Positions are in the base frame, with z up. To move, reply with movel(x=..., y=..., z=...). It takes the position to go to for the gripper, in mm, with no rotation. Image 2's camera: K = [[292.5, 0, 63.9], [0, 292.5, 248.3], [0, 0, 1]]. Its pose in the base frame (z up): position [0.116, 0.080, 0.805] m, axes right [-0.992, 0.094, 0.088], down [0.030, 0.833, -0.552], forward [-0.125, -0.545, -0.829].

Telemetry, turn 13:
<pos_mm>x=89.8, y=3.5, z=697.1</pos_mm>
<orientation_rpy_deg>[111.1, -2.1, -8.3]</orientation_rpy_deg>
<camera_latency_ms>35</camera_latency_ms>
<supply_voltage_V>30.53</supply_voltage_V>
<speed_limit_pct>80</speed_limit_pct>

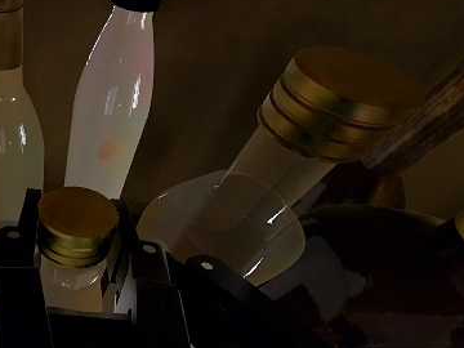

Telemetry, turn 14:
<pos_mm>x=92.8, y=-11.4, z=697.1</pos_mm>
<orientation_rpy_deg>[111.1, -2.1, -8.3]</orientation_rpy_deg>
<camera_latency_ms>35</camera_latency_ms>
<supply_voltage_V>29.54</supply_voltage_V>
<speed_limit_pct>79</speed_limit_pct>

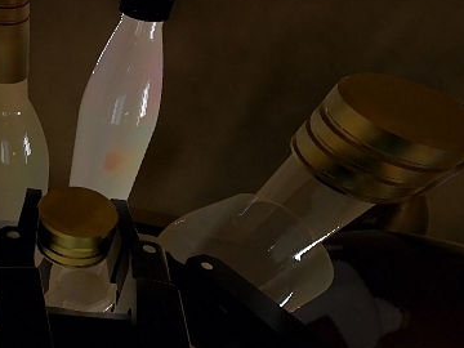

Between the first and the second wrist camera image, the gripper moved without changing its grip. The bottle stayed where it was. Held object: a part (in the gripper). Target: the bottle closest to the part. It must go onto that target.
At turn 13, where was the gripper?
x=89.8, y=3.5, z=697.1
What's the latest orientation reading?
[111.1, -2.1, -8.3]
